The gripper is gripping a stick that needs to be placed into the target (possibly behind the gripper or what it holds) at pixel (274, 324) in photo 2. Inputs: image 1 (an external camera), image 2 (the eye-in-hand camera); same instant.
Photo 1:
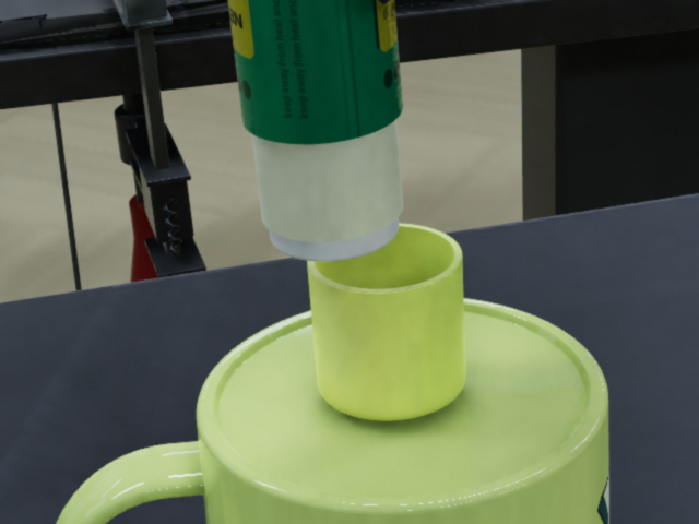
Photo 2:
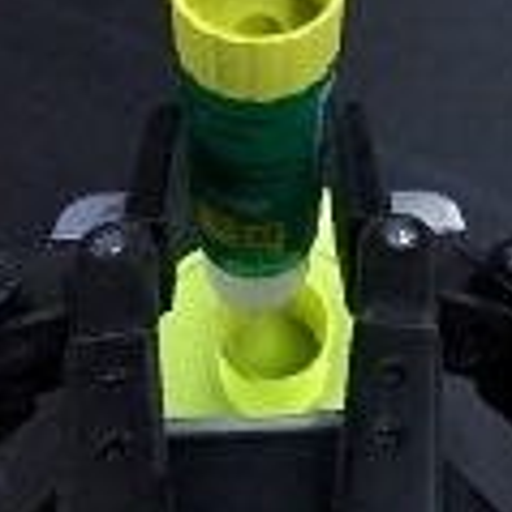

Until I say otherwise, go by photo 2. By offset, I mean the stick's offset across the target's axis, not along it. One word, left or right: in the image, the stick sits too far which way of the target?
left
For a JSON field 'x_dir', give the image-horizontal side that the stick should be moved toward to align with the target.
right
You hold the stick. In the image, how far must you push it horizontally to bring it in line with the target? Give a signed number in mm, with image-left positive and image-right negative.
-4.2 mm
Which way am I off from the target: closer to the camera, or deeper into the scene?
Deeper into the scene.
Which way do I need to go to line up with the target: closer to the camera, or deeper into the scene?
Closer to the camera.
